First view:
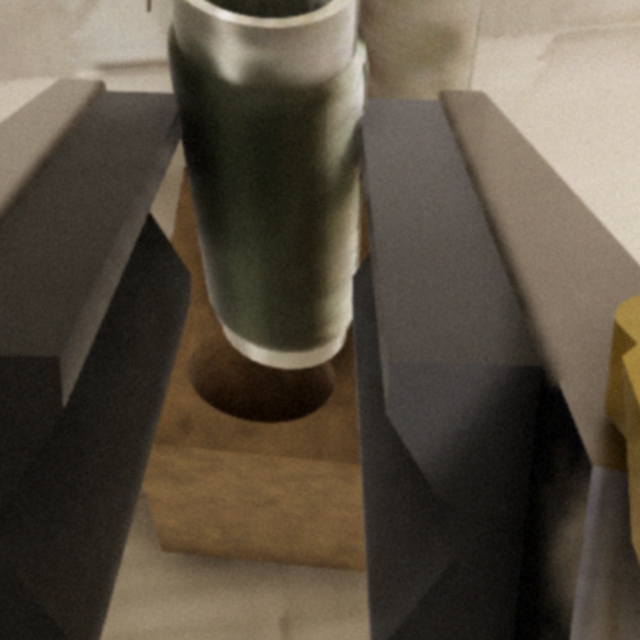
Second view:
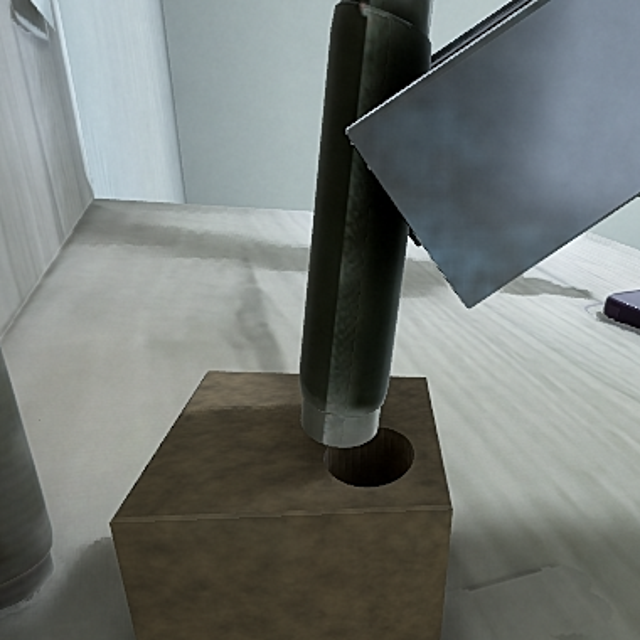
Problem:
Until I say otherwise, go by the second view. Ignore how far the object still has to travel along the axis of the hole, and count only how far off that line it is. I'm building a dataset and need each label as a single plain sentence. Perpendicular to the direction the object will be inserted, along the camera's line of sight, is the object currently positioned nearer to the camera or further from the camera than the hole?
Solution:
It is positioned further from the camera.
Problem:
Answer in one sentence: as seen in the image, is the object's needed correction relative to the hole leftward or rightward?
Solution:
Its needed correction is rightward.
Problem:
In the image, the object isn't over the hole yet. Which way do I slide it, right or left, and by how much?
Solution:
Right, 4.5 mm
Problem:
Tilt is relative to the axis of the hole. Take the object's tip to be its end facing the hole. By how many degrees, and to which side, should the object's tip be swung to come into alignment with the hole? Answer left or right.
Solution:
6 degrees, right
